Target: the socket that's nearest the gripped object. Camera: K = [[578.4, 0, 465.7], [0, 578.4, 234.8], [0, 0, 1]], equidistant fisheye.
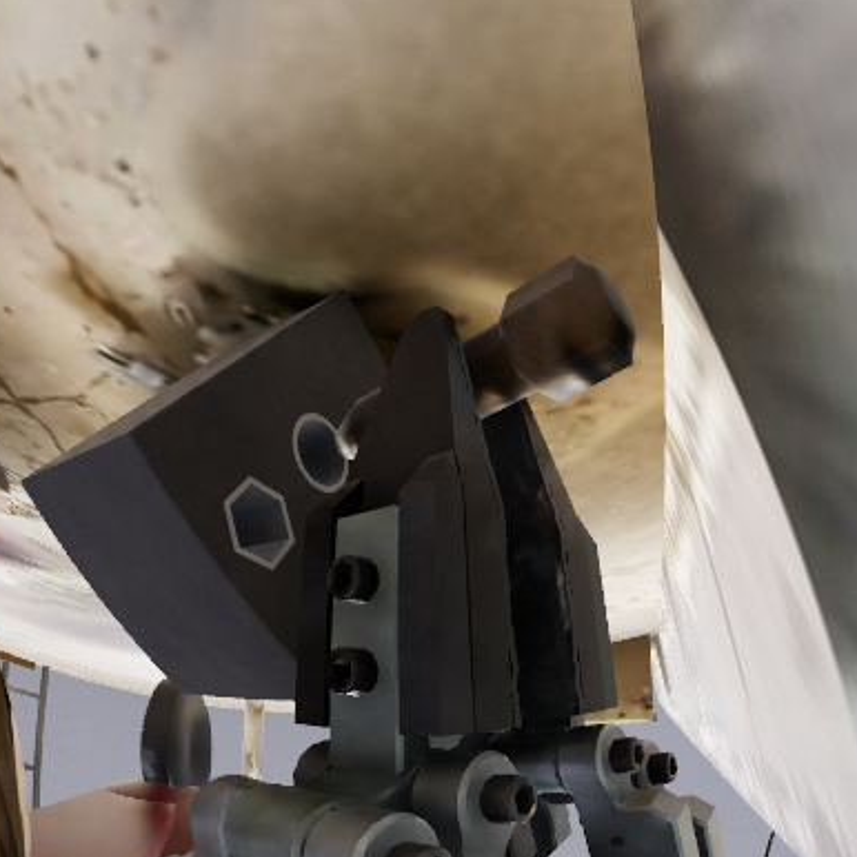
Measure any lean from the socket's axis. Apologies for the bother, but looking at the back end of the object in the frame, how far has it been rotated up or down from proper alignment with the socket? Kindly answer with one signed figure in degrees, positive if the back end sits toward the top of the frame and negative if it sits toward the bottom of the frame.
+5°
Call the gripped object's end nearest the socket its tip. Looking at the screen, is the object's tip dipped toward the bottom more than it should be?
Yes
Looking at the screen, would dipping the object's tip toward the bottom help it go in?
No
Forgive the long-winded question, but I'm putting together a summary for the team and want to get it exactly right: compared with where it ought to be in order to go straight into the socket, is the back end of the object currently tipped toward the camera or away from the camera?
Toward
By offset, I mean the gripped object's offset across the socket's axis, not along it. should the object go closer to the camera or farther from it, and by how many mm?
farther from the camera, 6.4 mm
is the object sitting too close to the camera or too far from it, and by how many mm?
too close to the camera, 6.4 mm
